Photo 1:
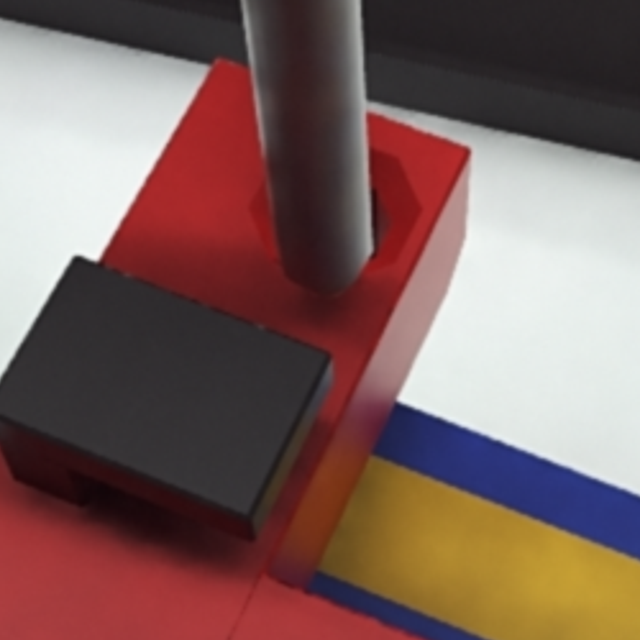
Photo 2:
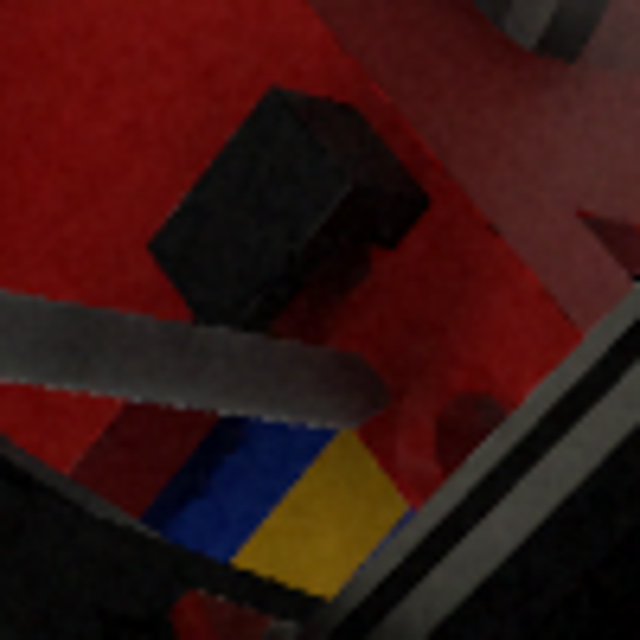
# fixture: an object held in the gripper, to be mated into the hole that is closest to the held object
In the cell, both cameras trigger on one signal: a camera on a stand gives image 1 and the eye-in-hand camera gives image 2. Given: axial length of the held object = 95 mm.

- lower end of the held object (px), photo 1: (327,286)
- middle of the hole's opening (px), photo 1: (335,208)
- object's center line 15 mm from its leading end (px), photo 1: (315,165)
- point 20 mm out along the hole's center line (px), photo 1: (325,41)
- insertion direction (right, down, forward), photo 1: [-0.02, 0.50, 0.86]
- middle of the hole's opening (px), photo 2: (456,437)
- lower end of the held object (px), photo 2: (381,396)
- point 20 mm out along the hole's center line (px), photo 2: (292,415)
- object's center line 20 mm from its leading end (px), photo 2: (221,370)
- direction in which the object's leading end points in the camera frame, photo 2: [0.71, 0.21, 0.68]
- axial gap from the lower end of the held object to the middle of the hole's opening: 1.3 mm
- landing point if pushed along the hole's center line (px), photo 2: (391,398)
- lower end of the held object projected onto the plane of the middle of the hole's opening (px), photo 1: (327,295)

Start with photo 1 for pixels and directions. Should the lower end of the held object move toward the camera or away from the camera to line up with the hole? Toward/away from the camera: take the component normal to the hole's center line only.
away

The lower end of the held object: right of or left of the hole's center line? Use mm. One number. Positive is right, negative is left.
-0.9

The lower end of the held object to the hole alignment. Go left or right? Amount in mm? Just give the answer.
right, 0.9 mm

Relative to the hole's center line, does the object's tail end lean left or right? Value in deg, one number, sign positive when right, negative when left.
-1

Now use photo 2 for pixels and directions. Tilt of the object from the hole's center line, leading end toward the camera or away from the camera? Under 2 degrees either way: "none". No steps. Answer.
none
